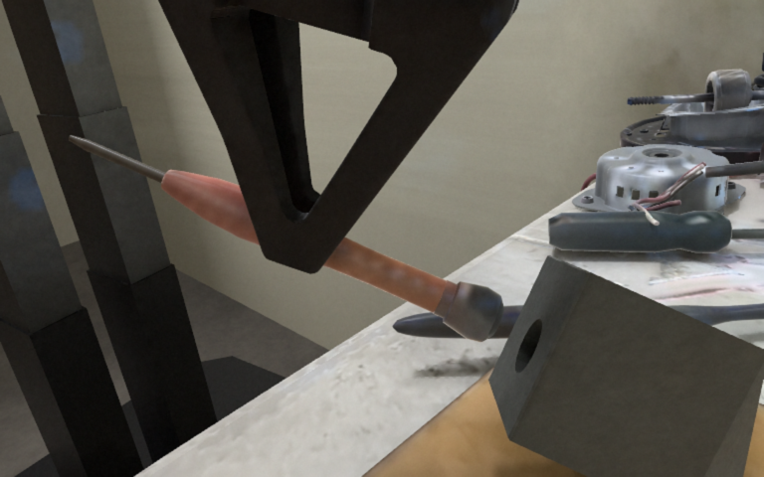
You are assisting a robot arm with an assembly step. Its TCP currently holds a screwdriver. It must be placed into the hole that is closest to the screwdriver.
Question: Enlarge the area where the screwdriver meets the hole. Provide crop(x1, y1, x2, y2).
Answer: crop(280, 120, 600, 440)
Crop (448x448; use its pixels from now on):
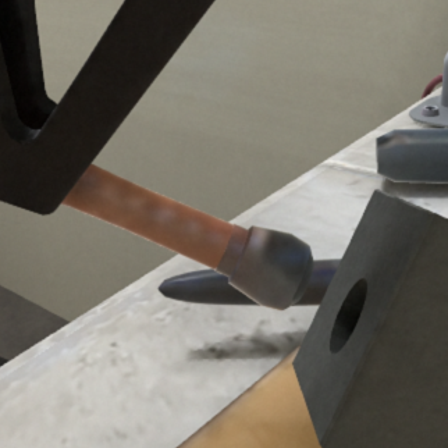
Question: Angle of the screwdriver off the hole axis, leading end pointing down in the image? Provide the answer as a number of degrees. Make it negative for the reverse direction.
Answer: -1.1
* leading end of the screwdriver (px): (304, 281)
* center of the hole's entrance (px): (348, 315)
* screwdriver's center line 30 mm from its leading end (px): (150, 215)
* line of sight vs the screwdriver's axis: 79.0°
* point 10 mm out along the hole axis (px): (296, 292)
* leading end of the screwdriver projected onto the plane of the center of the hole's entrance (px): (352, 303)
